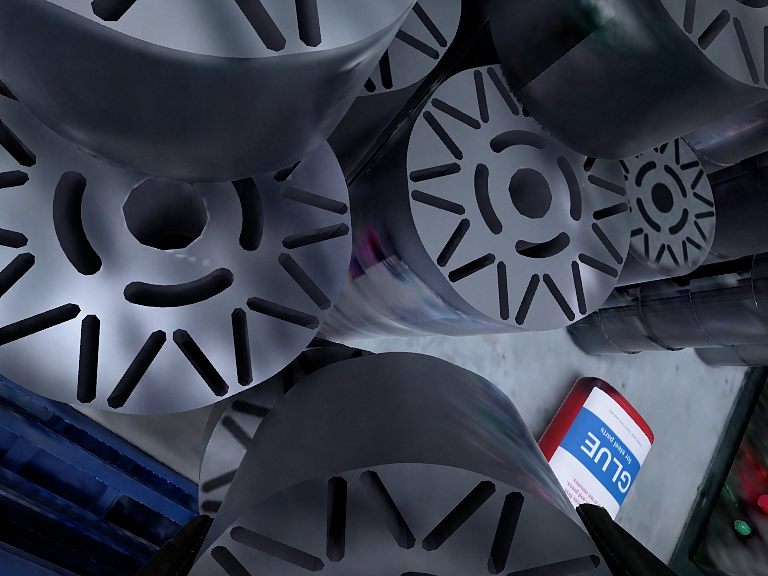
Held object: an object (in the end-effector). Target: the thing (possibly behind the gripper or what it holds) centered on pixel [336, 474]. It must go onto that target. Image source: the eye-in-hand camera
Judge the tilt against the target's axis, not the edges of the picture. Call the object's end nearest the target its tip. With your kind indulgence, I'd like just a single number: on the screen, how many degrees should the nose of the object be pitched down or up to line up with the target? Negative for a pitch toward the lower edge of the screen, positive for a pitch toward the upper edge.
-23°

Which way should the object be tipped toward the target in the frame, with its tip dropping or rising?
dropping

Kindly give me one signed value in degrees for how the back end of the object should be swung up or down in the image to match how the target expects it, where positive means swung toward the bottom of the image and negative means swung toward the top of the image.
-23°

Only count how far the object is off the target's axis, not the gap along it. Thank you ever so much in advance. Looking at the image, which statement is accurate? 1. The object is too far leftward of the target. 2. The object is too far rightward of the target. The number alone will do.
2

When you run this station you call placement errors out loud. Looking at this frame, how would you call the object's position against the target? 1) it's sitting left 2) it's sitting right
2

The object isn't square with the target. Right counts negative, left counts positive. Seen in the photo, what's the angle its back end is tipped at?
19°

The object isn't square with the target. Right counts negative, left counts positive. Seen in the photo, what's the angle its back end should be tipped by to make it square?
-19°

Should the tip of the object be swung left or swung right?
It should be swung left.

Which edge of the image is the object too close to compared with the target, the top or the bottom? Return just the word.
top

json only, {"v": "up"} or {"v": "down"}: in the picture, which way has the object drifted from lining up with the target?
{"v": "up"}
